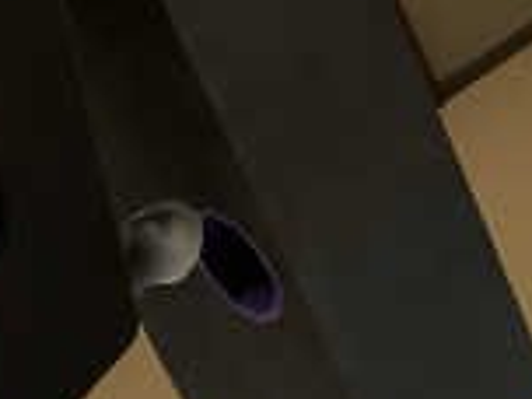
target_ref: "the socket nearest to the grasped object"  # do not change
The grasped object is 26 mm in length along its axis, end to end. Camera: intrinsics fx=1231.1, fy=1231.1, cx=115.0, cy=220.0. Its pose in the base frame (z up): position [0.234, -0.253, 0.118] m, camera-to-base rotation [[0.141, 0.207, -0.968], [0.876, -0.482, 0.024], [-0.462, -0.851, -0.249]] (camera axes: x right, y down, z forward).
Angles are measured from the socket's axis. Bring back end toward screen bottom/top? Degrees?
Toward screen top, 11°
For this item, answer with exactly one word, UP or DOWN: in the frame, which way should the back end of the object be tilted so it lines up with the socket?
UP
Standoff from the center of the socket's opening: 2.7 mm
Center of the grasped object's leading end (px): (185, 217)
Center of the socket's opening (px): (233, 266)
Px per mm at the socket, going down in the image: 11.2
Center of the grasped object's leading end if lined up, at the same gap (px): (211, 282)
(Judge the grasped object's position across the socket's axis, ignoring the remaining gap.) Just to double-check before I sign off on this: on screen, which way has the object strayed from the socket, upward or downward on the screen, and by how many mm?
Upward, 6.0 mm
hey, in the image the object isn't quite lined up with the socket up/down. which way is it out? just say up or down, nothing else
up
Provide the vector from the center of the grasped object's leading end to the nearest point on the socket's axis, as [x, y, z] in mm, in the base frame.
[-1.2, -0.5, -6.8]
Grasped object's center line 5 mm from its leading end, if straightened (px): (141, 248)
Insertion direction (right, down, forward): [0.76, -0.52, 0.38]
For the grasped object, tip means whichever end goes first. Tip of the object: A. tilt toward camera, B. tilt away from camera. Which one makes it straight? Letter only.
A
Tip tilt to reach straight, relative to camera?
7° toward the camera.
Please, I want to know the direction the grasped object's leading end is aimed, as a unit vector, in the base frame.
[-0.51, 0.85, 0.14]
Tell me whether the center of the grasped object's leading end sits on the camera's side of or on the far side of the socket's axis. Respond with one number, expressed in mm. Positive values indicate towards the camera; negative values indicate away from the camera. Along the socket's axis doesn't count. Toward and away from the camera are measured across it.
3.5
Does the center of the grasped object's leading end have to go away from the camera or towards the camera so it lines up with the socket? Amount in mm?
3.5 mm away
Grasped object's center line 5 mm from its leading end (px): (150, 254)
